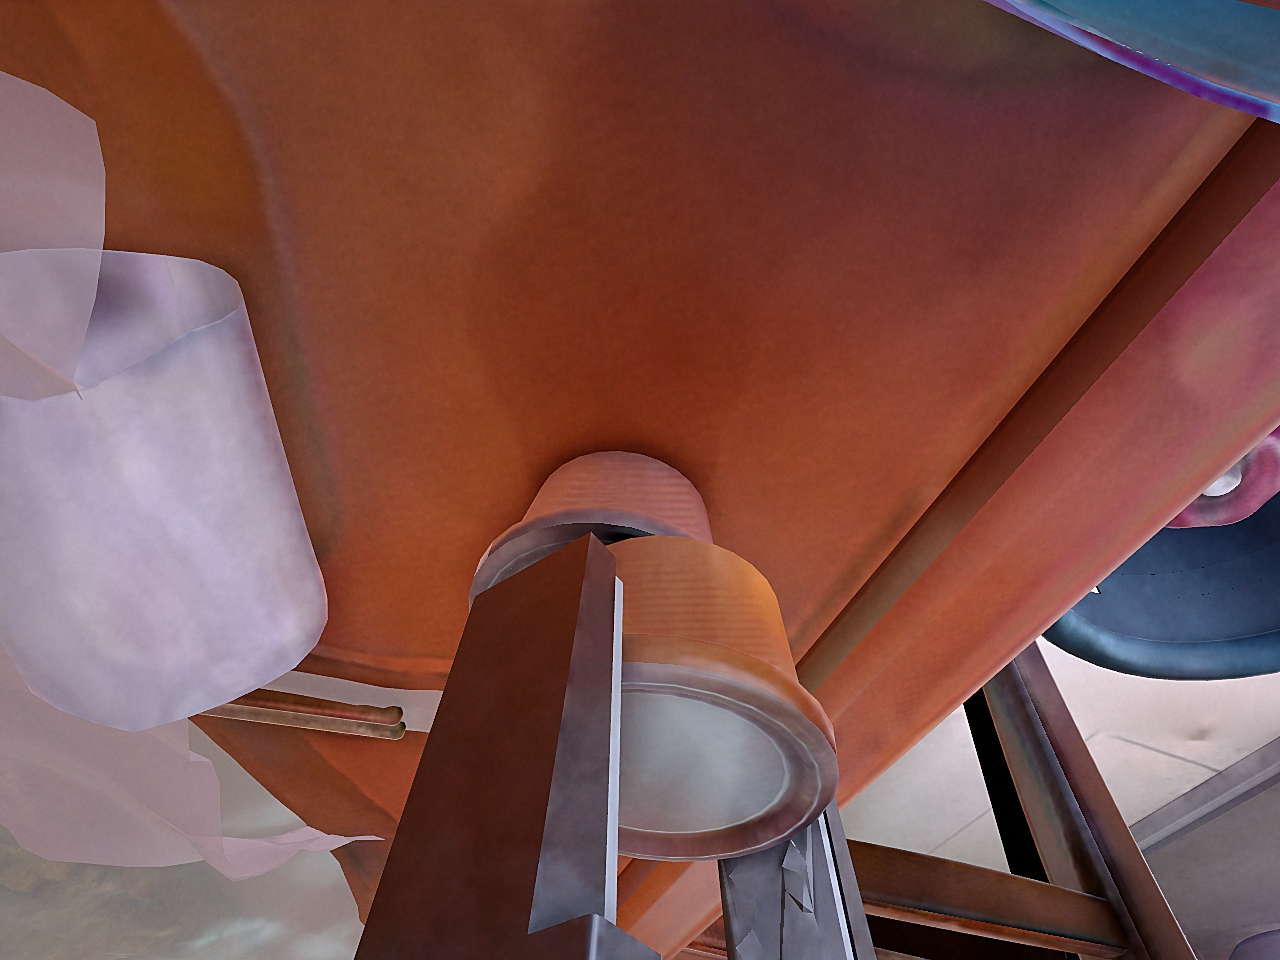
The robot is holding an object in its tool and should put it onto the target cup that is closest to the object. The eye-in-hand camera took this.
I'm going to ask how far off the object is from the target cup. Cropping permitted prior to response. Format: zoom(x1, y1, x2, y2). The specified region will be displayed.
zoom(330, 240, 1040, 950)
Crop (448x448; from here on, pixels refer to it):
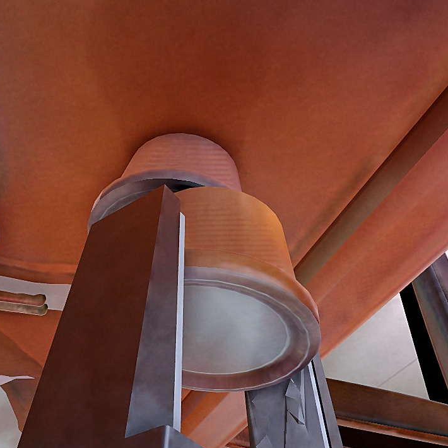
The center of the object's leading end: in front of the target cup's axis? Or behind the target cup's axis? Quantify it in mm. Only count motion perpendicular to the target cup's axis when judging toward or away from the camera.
9 mm in front
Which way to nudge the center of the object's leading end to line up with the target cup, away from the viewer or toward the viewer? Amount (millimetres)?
9 mm away
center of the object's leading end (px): (214, 232)
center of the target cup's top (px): (172, 246)
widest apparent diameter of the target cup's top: 175 px
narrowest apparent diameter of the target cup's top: 115 px
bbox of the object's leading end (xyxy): [146, 183, 283, 274]
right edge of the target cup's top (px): (259, 257)
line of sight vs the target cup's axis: 50°
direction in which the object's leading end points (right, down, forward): [0.10, -0.63, 0.77]
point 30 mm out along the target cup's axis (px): (151, 370)
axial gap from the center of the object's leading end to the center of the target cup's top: 2 mm
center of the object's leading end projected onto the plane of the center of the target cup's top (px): (214, 226)
